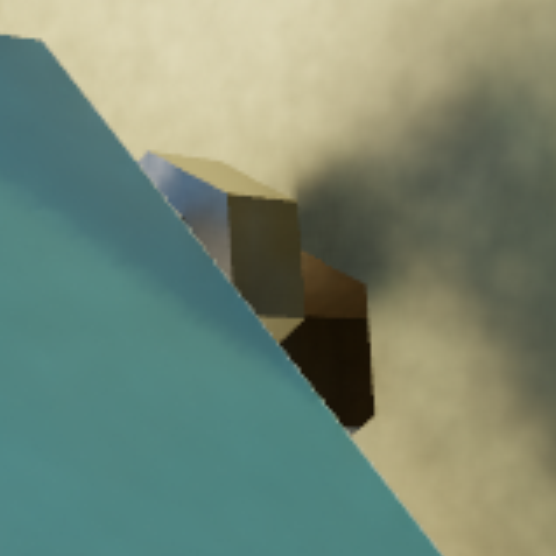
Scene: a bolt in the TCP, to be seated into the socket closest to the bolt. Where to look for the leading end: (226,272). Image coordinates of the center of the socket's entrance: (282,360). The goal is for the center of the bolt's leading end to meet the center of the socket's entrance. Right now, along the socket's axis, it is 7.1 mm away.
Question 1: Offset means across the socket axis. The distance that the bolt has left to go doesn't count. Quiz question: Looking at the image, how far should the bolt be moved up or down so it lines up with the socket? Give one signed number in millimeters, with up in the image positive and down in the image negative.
-4.4 mm

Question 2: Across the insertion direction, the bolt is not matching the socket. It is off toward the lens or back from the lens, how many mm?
Toward the lens, 2.1 mm.

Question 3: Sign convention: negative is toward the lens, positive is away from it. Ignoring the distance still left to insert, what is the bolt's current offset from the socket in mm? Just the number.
-2.1
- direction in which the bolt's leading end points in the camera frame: [0.66, 0.07, 0.75]
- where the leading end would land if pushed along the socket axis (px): (317,279)
